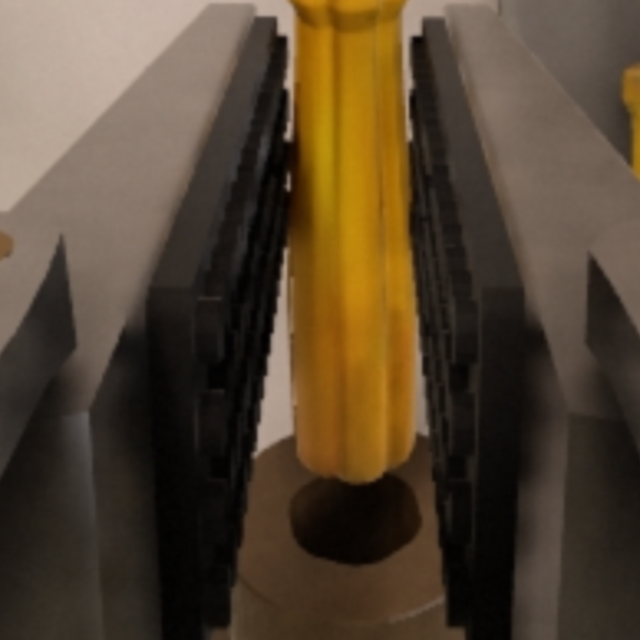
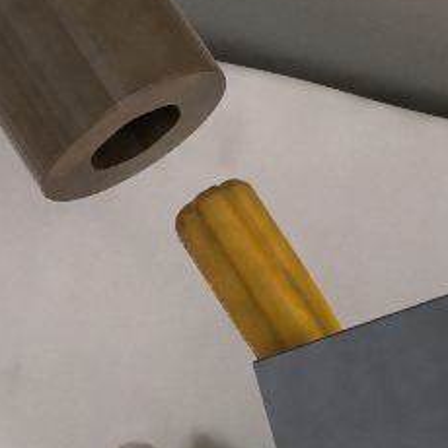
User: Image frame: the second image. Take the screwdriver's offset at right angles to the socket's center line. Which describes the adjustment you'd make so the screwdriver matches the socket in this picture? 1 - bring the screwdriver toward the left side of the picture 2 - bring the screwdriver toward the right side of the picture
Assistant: 1

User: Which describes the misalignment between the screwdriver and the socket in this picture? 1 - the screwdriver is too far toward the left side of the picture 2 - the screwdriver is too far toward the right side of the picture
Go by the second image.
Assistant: 2

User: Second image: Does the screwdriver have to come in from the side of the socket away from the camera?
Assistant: No

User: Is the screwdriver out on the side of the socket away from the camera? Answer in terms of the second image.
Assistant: No
